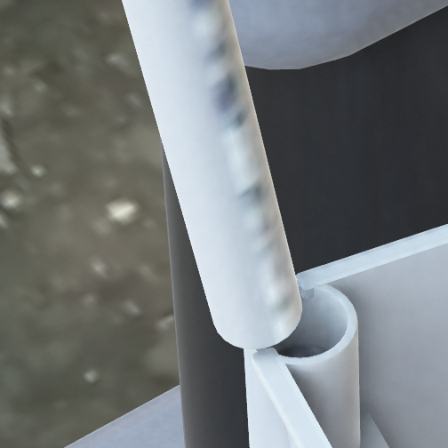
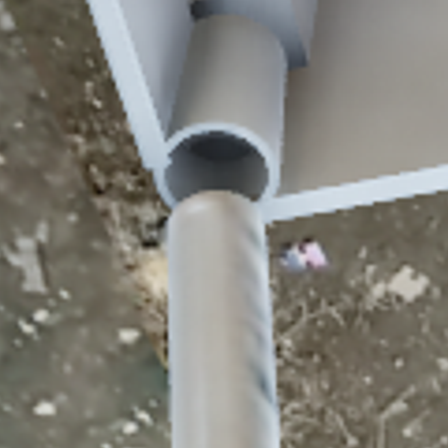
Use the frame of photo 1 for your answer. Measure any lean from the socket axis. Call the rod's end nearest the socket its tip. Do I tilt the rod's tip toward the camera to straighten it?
Yes.
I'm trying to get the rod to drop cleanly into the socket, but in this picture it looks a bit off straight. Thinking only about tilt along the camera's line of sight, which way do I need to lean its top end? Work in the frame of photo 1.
Away from the camera
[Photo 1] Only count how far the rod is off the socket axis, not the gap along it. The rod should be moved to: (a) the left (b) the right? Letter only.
b
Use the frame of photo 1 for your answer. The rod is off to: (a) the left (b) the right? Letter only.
a
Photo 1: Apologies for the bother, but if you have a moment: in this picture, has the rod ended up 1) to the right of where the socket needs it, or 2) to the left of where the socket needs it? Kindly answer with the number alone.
2
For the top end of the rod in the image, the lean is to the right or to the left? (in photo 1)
left
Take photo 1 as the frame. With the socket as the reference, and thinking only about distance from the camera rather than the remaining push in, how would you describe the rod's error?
Closer to the camera than the target
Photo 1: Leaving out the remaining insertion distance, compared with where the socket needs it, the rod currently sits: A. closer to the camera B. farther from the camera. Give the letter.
A
